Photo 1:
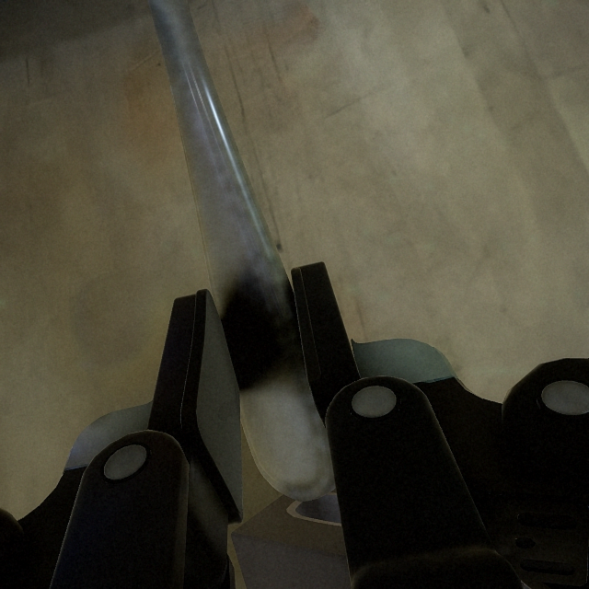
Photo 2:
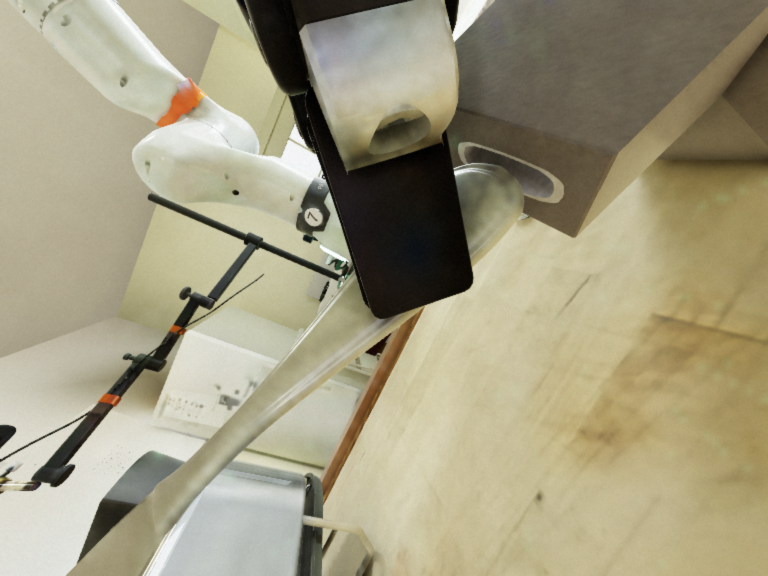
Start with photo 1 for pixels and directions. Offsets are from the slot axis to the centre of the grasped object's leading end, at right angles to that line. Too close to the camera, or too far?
Too close.
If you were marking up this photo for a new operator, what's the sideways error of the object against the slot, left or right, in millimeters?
Left, 7 mm
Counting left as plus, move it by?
-7 mm
